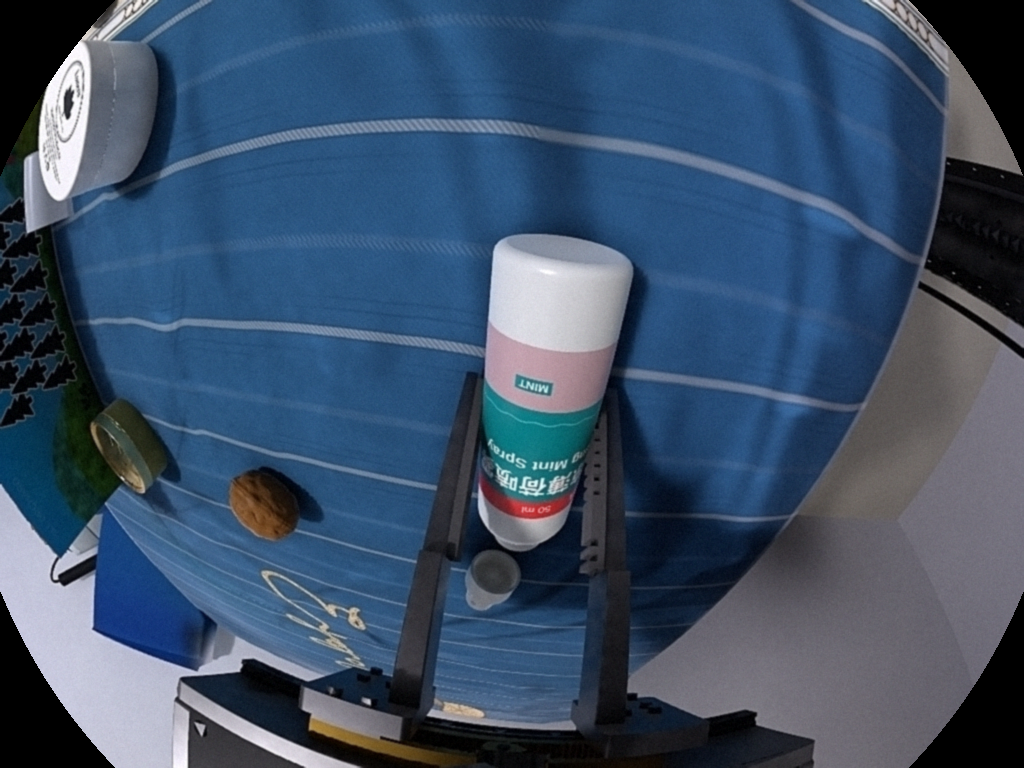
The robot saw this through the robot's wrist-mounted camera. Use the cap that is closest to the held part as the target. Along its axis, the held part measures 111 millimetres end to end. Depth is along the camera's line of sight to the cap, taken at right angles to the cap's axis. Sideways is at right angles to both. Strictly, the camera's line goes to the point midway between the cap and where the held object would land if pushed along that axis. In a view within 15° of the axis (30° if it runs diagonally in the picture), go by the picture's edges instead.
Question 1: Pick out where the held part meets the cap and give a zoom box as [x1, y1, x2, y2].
[350, 360, 640, 650]
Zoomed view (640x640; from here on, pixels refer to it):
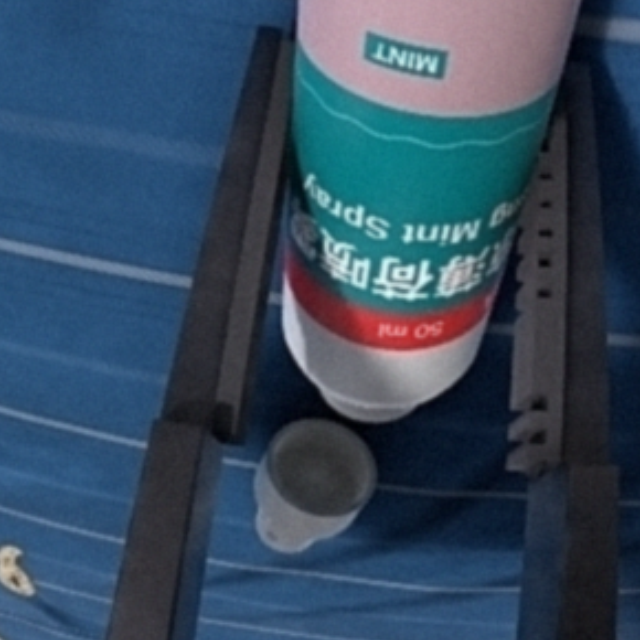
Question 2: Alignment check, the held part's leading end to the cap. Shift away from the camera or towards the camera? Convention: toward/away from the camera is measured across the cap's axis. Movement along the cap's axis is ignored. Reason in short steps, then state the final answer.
Leading end at [371, 375], cap at [322, 466]
Gap along the axis ≈ 35.2 mm
Pushed straight in, it lands at [322, 460]
Its miss has a component of 5.7 px away from the camera
Scale that way ≈ 3.86 px/mm
Offset = 5.7 / 3.86 = 1.5 mm
Answer: Towards
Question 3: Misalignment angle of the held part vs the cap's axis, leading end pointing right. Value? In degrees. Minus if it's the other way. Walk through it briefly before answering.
Leading end at [371, 375]
50 mm back along its center line: [407, 179]
If it were straight, that would be at [475, 189]
The difference has a component of 63.4 px left
At about 6.87 px/mm, that's 63.4 / 6.87 = 9.2 mm
Its tail end leans asin(9.2 / 50) = 11° that way, so its leading end points right
Answer: 11
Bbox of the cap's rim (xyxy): [272, 423, 370, 511]
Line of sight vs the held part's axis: 35 degrees
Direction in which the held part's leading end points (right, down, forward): [-0.09, 0.83, 0.55]
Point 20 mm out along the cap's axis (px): [348, 422]
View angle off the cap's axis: 31 degrees
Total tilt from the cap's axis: 12 degrees
